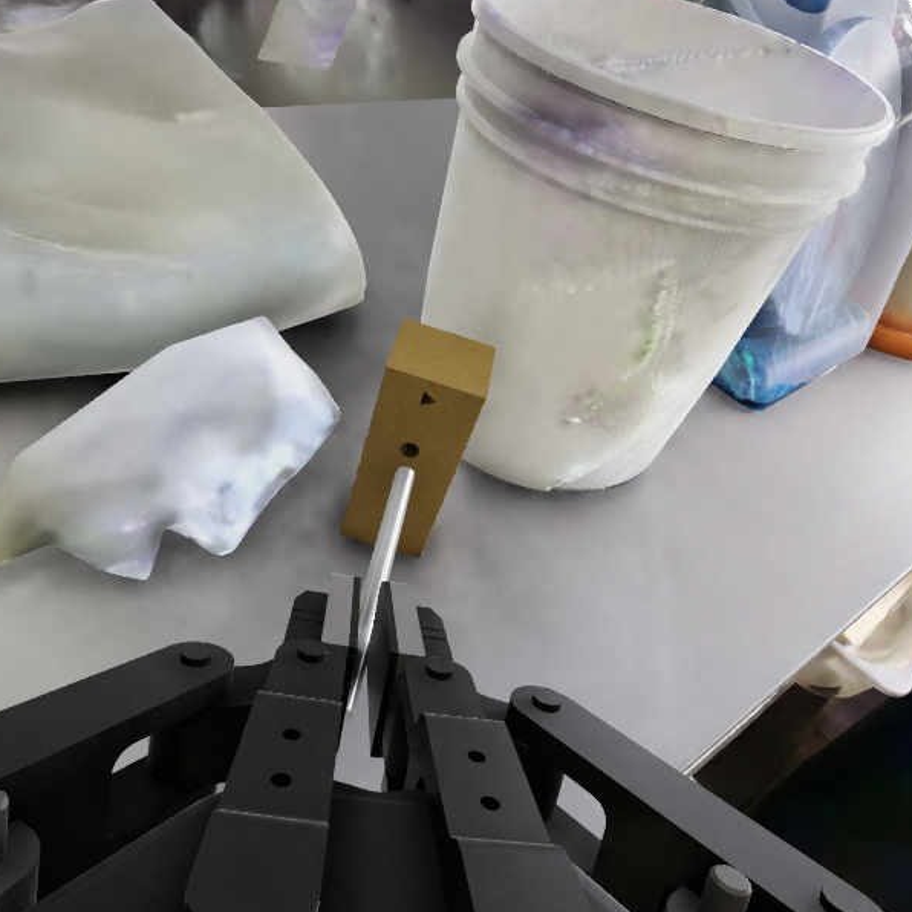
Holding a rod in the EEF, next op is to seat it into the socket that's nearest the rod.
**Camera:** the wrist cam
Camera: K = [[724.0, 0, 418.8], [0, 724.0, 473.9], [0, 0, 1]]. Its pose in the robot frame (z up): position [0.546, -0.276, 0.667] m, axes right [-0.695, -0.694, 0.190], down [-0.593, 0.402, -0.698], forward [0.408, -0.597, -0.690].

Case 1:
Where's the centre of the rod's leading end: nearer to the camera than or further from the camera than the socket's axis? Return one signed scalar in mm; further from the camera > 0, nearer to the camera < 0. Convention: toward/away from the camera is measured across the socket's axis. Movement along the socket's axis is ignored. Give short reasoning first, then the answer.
Leading end at (405, 473), socket at (409, 450)
Gap along the axis ≈ 15.8 mm
Pushed straight in, it lands at (414, 440)
Its miss has a component of 10.6 px nearer to the camera
Scale that way ≈ 2.31 px/mm
Offset = 10.6 / 2.31 = 4.6 mm
=> -4.6
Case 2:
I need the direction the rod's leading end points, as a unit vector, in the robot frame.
[0.58, -0.82, -0.03]
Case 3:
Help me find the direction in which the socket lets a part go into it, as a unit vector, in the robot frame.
[0.57, -0.82, 0.00]
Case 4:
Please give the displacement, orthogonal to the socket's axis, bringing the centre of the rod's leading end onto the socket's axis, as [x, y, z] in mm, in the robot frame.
[0.6, 0.4, -4.6]
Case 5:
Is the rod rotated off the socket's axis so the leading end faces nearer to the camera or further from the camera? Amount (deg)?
further, 2 deg
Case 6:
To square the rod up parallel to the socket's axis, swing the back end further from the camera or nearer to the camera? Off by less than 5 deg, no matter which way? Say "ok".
ok
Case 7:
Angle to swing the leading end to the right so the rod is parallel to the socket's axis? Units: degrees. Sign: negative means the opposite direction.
0
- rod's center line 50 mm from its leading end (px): (371, 601)
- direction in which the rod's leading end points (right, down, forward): [0.16, -0.65, 0.74]
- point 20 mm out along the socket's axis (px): (397, 492)
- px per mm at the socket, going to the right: 3.1
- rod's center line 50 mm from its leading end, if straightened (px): (369, 604)
